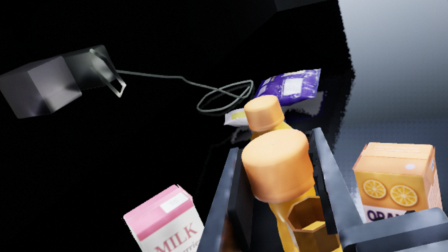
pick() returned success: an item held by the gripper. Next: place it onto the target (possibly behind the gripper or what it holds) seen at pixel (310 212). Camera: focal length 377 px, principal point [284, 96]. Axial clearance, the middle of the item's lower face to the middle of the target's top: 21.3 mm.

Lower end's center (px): [284, 180]
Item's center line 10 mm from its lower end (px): [278, 162]
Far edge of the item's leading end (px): [280, 163]
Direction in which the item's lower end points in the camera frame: [0.27, 0.90, 0.35]
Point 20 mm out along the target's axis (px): [299, 178]
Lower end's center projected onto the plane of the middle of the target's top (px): [297, 216]
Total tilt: 1°
